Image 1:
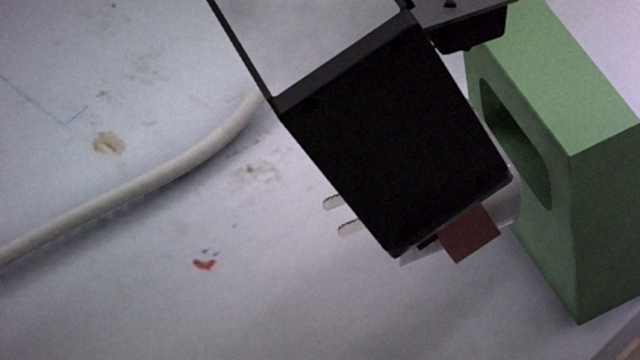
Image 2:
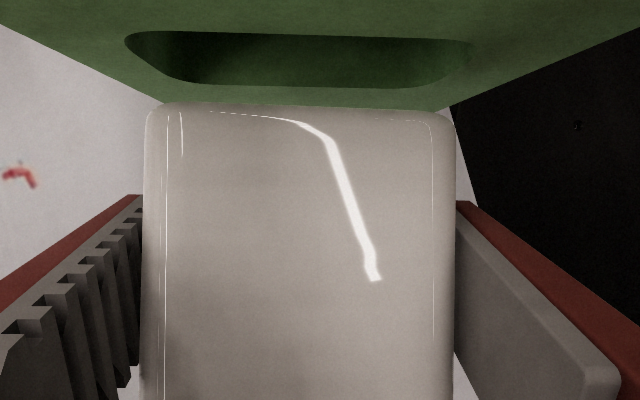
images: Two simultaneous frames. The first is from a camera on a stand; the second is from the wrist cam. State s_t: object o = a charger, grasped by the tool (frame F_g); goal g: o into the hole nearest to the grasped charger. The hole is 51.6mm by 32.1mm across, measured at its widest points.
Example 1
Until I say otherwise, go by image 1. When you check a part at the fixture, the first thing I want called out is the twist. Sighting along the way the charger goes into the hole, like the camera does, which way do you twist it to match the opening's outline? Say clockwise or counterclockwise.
counterclockwise

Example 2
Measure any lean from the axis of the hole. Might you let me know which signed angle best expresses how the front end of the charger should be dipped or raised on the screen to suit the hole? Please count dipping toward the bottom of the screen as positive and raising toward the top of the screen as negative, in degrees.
-4°

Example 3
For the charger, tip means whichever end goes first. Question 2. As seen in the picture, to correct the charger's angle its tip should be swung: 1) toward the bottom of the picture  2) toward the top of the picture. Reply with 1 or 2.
2

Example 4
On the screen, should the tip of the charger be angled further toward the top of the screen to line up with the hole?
Yes

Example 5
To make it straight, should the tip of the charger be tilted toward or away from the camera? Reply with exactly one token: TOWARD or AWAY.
TOWARD
